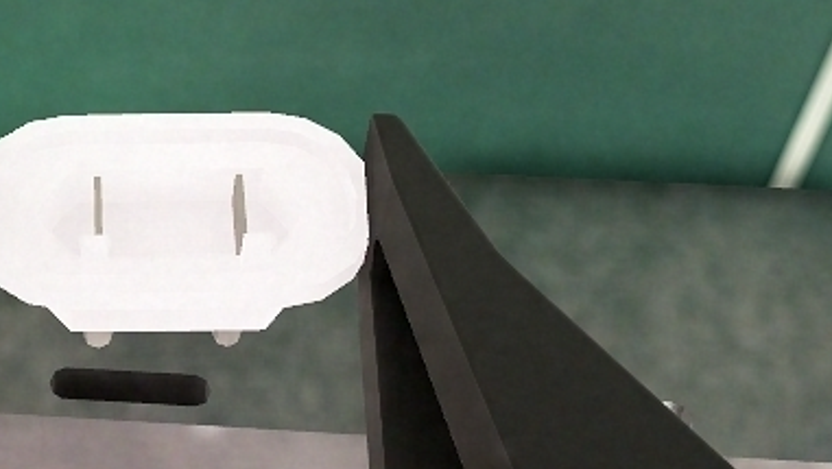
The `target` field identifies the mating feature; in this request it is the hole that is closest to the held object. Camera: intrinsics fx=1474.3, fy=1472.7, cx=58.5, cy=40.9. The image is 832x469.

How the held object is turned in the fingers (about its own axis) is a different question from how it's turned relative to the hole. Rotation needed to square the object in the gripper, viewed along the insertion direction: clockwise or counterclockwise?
Clockwise
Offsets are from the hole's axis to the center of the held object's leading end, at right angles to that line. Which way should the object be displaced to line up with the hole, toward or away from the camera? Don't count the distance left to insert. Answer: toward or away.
away
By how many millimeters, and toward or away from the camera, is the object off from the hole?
2 mm toward the camera.
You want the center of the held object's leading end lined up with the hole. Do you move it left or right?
Left
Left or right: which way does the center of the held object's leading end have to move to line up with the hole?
Left
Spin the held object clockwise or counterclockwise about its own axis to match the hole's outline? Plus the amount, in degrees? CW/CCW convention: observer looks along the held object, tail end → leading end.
4 degrees clockwise
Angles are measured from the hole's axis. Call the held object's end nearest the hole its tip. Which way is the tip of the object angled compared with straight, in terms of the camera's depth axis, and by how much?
Away from the camera, 18°
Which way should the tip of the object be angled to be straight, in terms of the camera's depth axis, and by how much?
Toward the camera, 18°
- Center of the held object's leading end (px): (161, 338)
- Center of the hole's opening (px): (130, 386)
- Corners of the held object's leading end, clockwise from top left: (86, 325), (236, 323), (238, 350), (86, 352)
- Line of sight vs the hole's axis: 40 degrees
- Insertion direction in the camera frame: [0.01, 0.80, 0.60]
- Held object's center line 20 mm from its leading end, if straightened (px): (167, 233)
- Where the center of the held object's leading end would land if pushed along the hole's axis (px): (158, 401)
